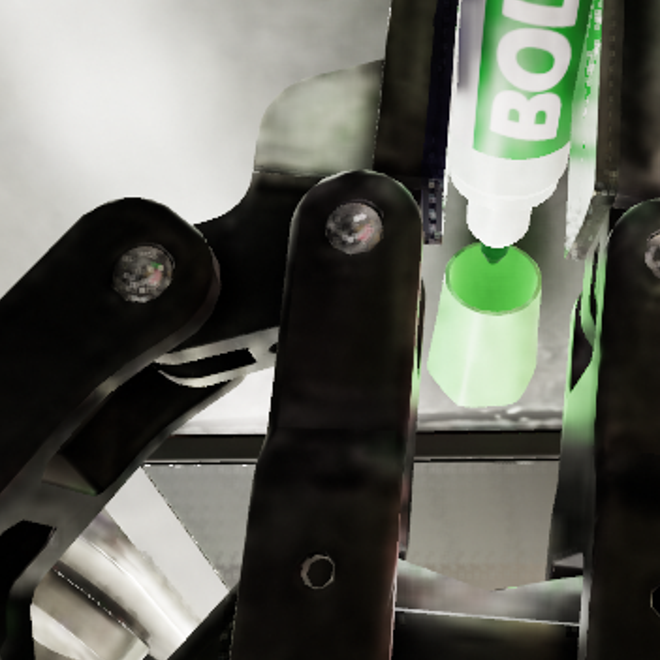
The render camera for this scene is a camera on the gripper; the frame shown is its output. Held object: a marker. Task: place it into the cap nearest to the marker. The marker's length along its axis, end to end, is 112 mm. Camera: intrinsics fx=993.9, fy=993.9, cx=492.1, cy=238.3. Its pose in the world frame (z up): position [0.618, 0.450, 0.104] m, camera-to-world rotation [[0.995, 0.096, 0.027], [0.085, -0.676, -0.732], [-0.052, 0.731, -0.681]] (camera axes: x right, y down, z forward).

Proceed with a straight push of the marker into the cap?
Yes. It's lined up and straight, so slide it straight in.

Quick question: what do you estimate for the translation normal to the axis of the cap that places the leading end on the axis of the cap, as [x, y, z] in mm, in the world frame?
[0.3, 0.0, 1.9]

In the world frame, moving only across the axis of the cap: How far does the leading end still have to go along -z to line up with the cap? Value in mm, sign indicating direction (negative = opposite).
-2

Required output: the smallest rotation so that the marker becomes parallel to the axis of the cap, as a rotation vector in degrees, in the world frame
[0, 0, 0]

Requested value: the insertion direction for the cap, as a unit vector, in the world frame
[0.00, -1.00, 0.00]

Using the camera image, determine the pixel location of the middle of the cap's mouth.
(493, 277)

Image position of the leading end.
(492, 260)

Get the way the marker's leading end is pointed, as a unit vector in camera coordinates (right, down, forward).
[-0.08, 0.67, 0.74]

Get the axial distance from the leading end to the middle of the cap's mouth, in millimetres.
2

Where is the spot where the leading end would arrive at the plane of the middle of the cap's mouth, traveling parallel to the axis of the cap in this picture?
(492, 267)

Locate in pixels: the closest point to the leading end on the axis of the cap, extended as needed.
(494, 270)

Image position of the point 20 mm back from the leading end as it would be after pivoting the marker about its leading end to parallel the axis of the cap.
(505, 167)
